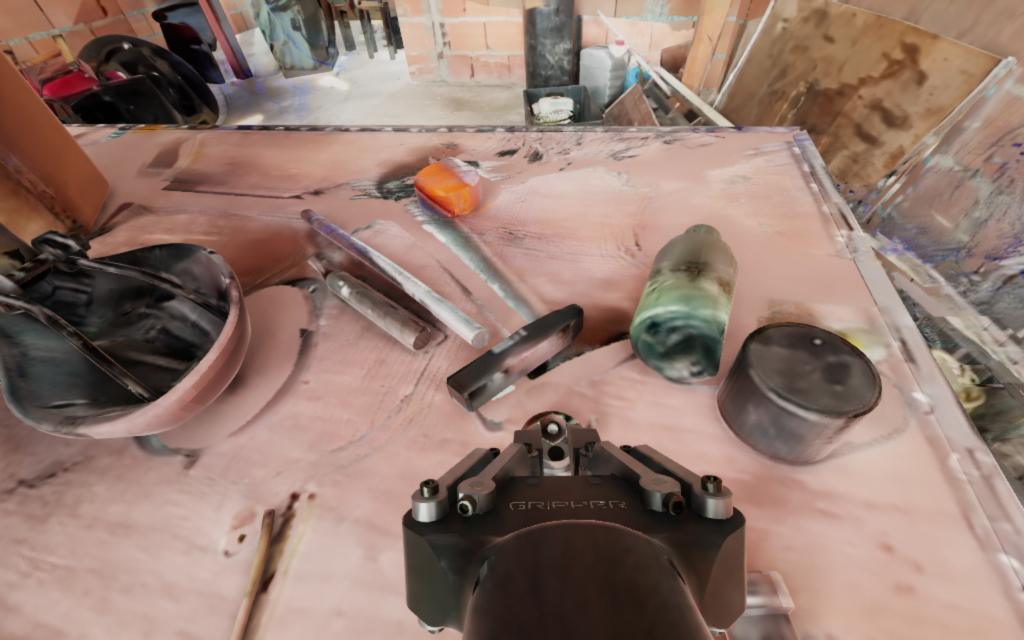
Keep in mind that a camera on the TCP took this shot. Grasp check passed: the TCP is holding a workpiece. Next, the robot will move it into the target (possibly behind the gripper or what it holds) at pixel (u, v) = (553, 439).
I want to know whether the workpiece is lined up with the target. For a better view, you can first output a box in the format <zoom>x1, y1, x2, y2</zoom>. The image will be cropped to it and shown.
<zoom>490, 380, 590, 480</zoom>
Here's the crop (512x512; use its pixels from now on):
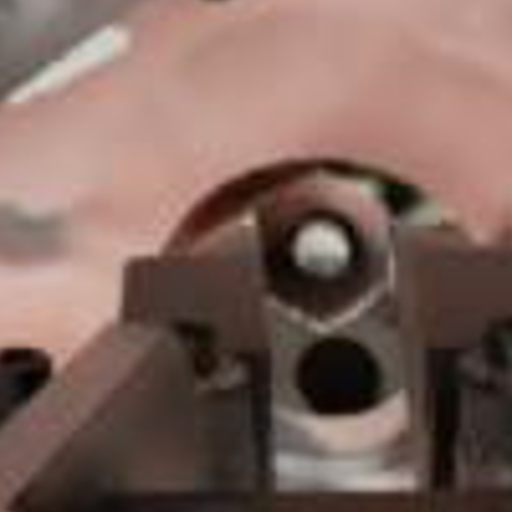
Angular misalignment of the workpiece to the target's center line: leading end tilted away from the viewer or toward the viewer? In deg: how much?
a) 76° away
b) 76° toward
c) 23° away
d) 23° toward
c
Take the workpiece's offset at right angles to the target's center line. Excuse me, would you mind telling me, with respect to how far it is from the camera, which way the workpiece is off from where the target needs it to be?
Too far from the camera
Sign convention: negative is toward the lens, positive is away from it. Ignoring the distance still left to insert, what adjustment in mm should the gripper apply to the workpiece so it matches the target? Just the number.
-3.6
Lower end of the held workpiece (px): (320, 256)
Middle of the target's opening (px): (323, 303)
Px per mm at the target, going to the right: 9.3
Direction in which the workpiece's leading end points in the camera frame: [0.07, 0.35, 0.93]
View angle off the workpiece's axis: 6°
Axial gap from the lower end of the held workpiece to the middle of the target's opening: 3.6 mm
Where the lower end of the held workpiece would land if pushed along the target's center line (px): (319, 273)
